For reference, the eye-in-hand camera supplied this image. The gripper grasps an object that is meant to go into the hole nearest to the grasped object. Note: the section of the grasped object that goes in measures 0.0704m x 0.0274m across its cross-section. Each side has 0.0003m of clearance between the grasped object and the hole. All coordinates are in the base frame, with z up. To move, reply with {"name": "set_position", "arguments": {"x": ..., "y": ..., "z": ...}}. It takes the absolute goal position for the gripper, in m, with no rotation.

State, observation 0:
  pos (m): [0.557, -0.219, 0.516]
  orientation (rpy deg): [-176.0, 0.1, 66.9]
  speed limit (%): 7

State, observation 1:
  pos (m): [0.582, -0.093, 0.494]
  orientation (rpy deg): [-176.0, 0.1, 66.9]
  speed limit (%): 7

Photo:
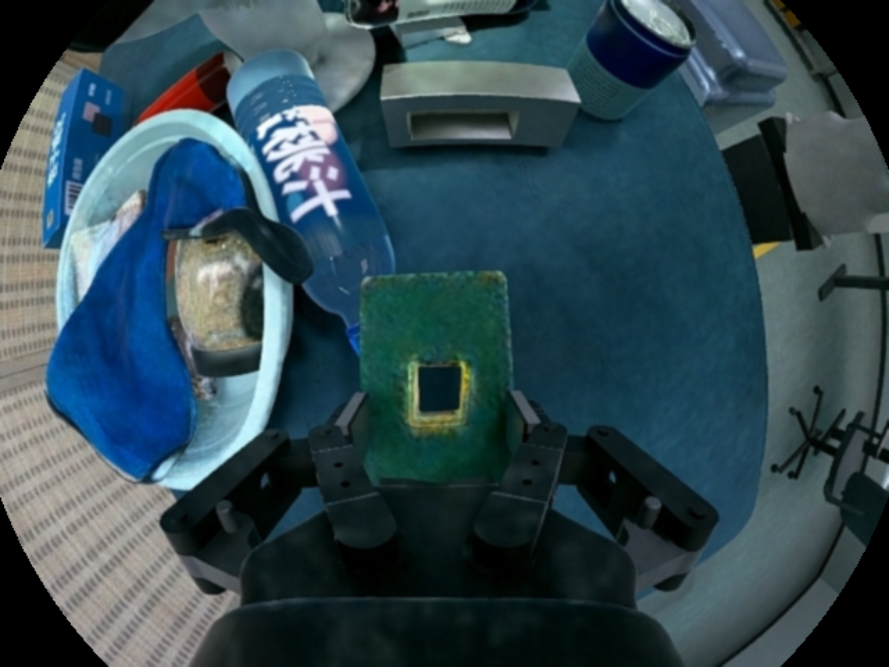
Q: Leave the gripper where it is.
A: {"name": "set_position", "arguments": {"x": 0.582, "y": -0.093, "z": 0.494}}
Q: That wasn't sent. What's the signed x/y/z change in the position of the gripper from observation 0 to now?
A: [0.025, 0.126, -0.022]
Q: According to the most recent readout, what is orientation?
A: [-176.0, 0.1, 66.9]
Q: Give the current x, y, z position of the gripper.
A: [0.582, -0.093, 0.494]
